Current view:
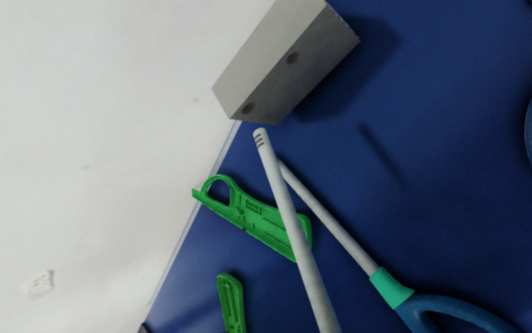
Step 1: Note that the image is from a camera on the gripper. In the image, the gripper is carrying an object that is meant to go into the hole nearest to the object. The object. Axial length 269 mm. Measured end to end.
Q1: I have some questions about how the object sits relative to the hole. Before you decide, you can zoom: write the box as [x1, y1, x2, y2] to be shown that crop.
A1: [220, 80, 330, 190]
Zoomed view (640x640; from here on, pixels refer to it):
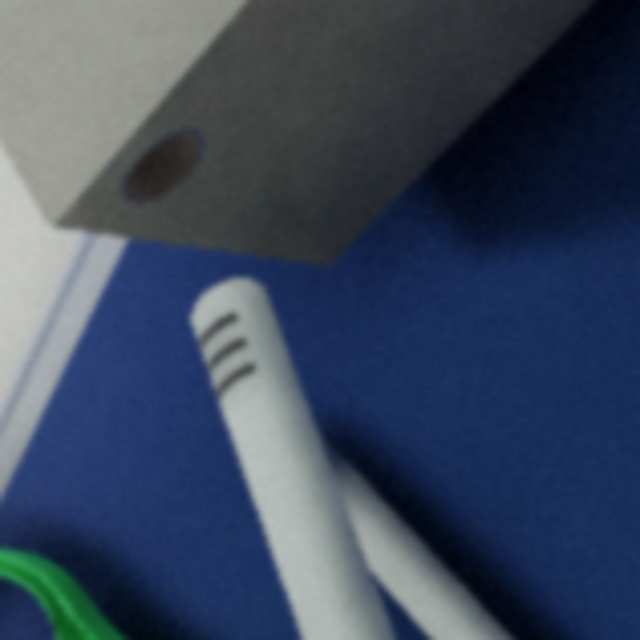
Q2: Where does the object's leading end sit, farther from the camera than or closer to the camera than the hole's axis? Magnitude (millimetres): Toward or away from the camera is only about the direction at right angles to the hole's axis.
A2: 5.3 mm closer
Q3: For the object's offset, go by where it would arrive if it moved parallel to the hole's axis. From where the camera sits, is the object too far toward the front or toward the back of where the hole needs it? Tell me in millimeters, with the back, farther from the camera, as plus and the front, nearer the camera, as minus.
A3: -5.3 mm
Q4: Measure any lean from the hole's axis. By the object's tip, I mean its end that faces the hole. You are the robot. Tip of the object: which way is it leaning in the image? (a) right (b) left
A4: a
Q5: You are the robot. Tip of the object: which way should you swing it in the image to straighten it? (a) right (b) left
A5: b
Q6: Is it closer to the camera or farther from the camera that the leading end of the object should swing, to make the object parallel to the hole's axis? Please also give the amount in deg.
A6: 5° closer
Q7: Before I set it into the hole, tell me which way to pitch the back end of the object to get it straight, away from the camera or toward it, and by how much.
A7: Away from the camera by 5°
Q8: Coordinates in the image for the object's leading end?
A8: (225, 296)
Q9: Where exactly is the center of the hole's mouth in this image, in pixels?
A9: (164, 167)
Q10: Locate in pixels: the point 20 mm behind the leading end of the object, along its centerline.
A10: (299, 483)
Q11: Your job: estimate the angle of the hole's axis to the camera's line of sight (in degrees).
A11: 59
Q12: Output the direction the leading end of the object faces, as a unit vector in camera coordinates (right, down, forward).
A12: [-0.33, -0.86, 0.39]
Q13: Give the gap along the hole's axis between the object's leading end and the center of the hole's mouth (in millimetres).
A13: 17.9
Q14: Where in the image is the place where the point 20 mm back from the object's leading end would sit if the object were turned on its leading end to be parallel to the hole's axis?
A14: (335, 472)
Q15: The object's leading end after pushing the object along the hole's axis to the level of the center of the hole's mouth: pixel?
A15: (135, 151)
